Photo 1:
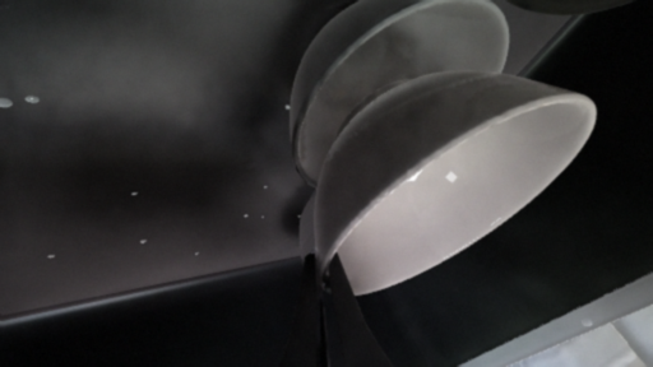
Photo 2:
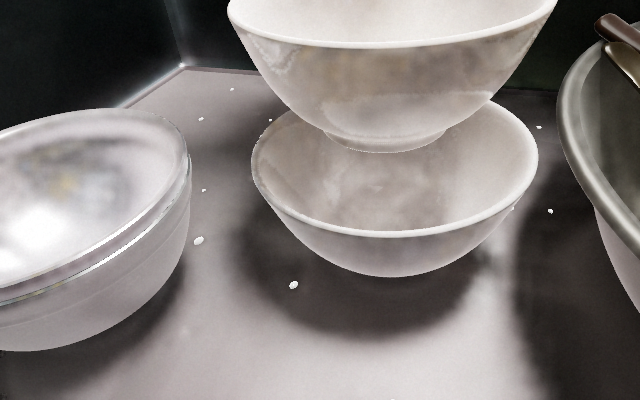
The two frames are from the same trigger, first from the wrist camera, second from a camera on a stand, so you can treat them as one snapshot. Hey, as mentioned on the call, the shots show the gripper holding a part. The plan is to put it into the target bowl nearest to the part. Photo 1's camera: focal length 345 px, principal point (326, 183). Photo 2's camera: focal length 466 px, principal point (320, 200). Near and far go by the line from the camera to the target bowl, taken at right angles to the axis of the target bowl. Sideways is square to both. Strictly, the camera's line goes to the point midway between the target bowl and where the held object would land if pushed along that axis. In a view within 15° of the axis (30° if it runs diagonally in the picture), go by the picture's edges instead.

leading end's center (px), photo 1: (384, 127)
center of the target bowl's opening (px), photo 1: (403, 117)
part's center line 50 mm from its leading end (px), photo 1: (449, 212)
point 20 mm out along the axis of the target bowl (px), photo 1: (427, 146)
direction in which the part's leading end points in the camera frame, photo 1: [-0.43, -0.74, 0.52]
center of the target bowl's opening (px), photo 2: (387, 141)
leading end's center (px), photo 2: (383, 121)
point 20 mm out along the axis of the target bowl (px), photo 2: (387, 96)
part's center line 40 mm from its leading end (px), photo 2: (384, 26)
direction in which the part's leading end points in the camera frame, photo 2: [0.07, 0.79, 0.61]
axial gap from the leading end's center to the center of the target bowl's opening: 2.7 mm
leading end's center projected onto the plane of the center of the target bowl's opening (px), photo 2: (383, 126)
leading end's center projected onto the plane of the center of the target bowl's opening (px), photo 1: (381, 123)
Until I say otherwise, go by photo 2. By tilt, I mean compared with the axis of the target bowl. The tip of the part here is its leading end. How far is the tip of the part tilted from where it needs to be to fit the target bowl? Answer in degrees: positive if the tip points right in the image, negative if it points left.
-2°
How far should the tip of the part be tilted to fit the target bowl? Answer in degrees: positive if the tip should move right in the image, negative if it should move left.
+2°
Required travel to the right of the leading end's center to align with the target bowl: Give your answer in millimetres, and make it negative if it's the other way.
1.6
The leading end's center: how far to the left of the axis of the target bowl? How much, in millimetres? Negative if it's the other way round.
1.6
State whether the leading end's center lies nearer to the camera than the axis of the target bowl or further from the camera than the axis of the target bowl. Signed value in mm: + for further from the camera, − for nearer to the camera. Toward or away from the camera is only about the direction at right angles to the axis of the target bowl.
12.5
